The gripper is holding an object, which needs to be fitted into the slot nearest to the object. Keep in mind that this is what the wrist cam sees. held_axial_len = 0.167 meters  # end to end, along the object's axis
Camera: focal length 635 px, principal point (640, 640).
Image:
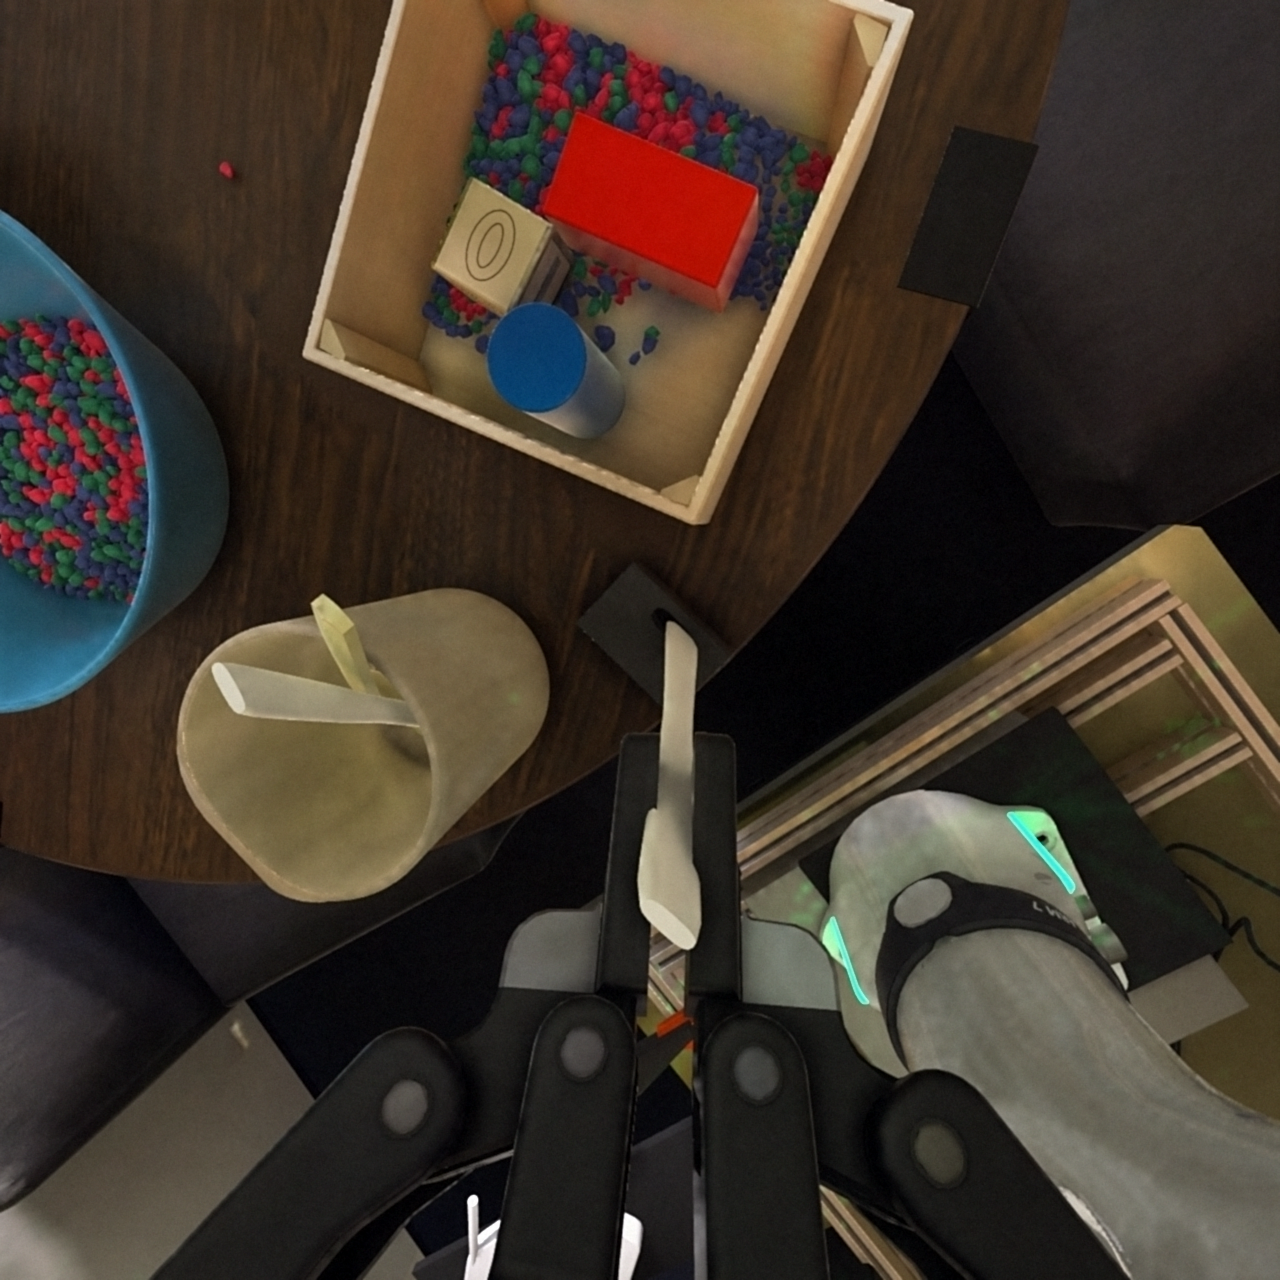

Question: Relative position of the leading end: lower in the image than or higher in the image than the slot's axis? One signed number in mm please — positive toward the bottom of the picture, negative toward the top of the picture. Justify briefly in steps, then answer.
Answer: Leading end at (682, 633), slot at (672, 629)
Gap along the axis ≈ 1.8 mm
Pushed straight in, it lands at (682, 633)
Its miss has a component of 3.4 px toward the bottom of the picture
Scale that way ≈ 2.64 px/mm
Offset = 3.4 / 2.64 = 1.3 mm
Answer: 1.3

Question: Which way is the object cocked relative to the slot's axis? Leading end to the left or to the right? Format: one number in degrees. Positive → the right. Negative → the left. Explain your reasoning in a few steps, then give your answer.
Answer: Leading end at (682, 633)
50 mm back along its center line: (680, 668)
If it were straight, that would be at (664, 663)
The difference has a component of 15.7 px to the right
At about 3.39 px/mm, that's 15.7 / 3.39 = 4.6 mm
Its rear end leans asin(4.6 / 50) = 5° that way, so its leading end points to the left
Answer: -5

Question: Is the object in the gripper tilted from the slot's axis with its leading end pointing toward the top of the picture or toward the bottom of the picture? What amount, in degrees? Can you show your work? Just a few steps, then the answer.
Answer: Leading end at (682, 633)
50 mm back along its center line: (680, 668)
If it were straight, that would be at (664, 663)
The difference has a component of 4.3 px toward the bottom of the picture
At about 3.32 px/mm, that's 4.3 / 3.32 = 1.3 mm
Its rear end leans asin(1.3 / 50) = 1° that way, so its leading end points toward the top of the picture
Answer: Up, 1 deg
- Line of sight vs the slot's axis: 12 deg
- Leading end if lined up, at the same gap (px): (671, 630)
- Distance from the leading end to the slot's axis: 4.2 mm
